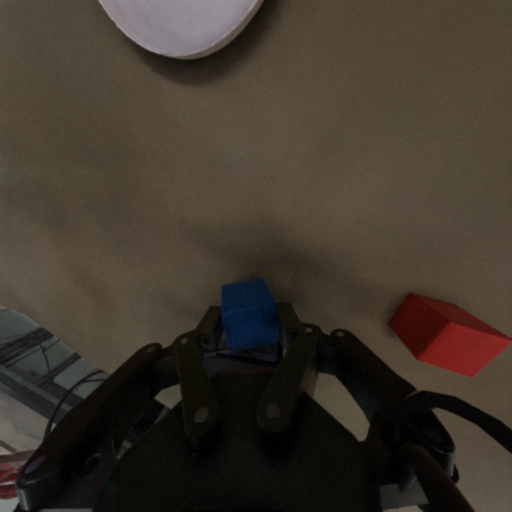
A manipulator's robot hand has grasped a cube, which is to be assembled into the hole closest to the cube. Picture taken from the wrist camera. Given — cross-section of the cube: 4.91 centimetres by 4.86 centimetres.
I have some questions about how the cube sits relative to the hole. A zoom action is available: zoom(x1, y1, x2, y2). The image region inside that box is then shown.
zoom(180, 270, 310, 400)
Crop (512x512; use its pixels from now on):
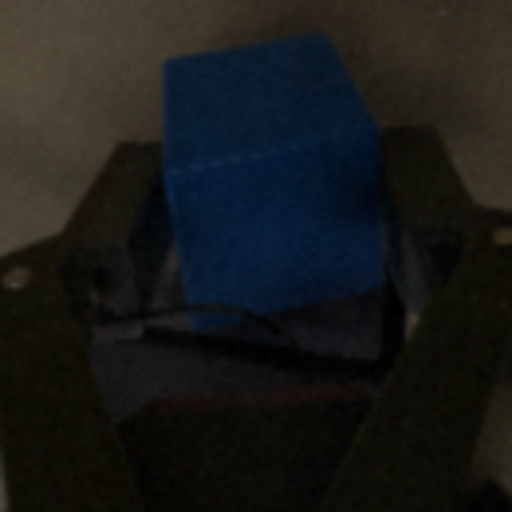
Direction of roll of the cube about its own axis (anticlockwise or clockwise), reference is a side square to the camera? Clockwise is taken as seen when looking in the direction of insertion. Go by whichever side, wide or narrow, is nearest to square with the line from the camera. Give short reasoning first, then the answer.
Across its leading end, its midline runs from (188, 256) to (357, 218)
Square to the camera, that would run from (188, 250) to (359, 223)
So it's rolled about 5° anticlockwise
Final answer: Anticlockwise
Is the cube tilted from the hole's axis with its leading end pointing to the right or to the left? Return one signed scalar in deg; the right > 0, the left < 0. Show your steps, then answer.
Leading end at (275, 236)
30 mm back along its center line: (265, 150)
If it were straight, that would be at (268, 147)
The difference has a component of 3.0 px to the left
At about 3.75 px/mm, that's 3.0 / 3.75 = 0.8 mm
Its back end leans asin(0.8 / 30) = 2° that way, so its leading end points to the right
Final answer: 2
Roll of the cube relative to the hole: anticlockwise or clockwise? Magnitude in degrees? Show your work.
Across its leading end, its midline runs from (188, 256) to (357, 218)
Matched to the hole, that would run from (194, 227) to (361, 246)
So it's rolled about 23° anticlockwise
Final answer: Anticlockwise, 23°
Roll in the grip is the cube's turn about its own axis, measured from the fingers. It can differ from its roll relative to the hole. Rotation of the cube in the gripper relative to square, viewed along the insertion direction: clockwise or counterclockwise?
Counterclockwise
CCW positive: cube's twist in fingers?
+10°
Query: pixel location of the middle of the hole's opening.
(277, 240)
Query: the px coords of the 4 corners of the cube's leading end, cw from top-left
(185, 194), (335, 163), (386, 289), (192, 337)
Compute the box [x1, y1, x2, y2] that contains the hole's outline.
[160, 173, 372, 333]
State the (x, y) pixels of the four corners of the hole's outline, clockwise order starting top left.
(221, 173), (372, 189), (355, 333), (160, 303)
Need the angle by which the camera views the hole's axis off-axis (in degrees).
46°
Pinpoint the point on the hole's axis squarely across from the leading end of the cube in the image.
(276, 231)
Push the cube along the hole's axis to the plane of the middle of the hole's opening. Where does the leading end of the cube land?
(275, 246)
